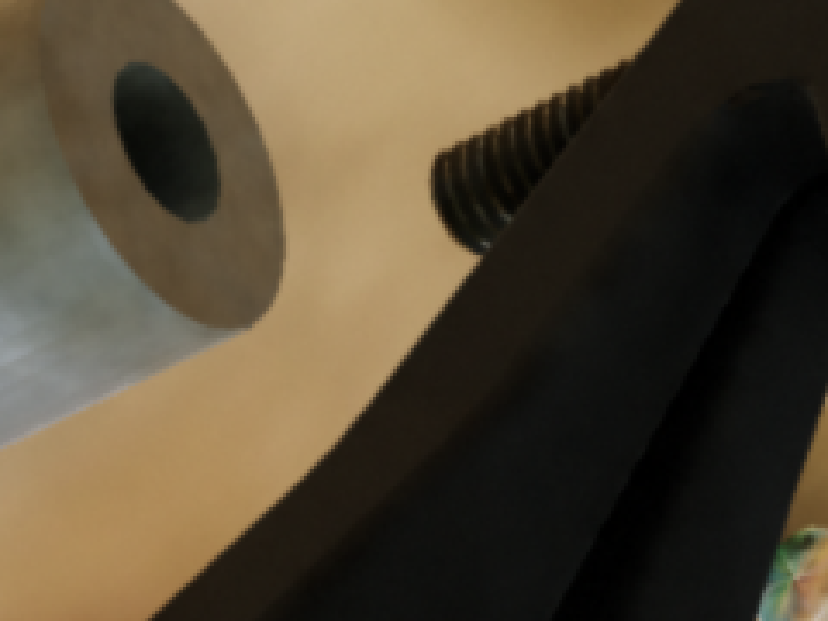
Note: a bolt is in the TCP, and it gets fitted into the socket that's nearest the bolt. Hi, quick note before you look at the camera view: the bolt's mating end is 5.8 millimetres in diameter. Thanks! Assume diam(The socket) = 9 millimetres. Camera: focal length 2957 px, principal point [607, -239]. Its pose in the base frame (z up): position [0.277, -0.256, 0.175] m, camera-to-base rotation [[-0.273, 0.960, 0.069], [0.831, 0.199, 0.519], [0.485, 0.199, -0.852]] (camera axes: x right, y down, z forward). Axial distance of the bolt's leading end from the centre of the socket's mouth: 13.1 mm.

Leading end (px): [459, 206]
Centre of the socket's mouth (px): [167, 141]
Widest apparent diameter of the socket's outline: 177 px
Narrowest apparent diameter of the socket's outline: 84 px
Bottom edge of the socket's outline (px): [205, 221]
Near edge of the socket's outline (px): [127, 158]
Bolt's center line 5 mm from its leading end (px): [540, 166]
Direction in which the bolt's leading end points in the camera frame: [-0.82, 0.45, 0.35]
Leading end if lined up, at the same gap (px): [375, 36]
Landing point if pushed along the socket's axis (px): [248, 308]
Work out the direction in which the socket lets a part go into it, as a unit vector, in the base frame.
[0.68, -0.46, -0.57]
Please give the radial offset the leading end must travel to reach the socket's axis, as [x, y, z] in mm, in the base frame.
[-7.0, -4.9, -4.3]
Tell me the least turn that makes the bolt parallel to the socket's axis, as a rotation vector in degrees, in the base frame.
[-3, -1, -2]
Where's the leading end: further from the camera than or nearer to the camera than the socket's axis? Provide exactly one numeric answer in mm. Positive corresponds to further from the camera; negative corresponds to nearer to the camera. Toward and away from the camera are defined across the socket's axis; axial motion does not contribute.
0.2
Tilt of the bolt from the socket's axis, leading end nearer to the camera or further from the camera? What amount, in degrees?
Further, 4 degrees
